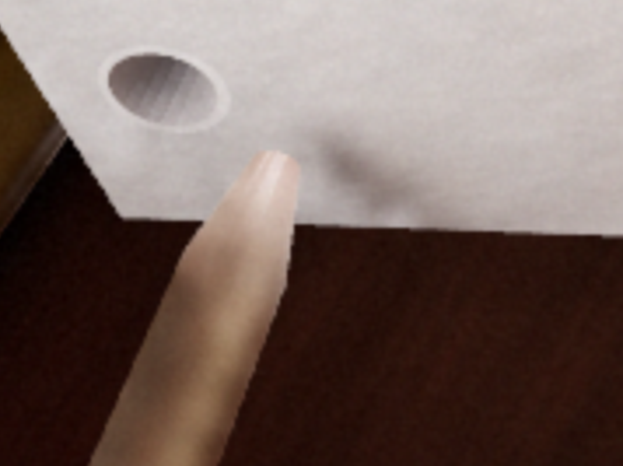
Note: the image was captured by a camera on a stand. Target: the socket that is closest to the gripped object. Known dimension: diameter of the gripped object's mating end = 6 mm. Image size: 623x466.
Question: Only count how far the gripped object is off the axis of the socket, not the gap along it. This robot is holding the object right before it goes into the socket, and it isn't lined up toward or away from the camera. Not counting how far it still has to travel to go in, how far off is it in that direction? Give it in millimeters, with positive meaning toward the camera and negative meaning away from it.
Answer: +1.0 mm
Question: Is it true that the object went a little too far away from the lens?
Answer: No
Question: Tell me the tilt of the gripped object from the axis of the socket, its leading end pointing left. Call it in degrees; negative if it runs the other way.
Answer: 0
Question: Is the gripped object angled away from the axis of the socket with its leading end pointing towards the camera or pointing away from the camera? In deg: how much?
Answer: Towards, 1°
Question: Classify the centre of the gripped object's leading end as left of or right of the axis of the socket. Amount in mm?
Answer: Right, 8.9 mm
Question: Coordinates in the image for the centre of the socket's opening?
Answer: (161, 90)
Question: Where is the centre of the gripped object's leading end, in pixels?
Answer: (275, 165)
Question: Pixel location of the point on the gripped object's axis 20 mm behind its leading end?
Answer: (182, 390)
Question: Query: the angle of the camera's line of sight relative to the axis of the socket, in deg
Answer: 47°
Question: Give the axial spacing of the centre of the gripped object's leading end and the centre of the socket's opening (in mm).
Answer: 4.6 mm
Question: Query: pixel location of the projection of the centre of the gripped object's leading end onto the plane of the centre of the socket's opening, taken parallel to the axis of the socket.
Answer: (292, 121)
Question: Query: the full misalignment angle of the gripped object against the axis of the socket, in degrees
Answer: 1°
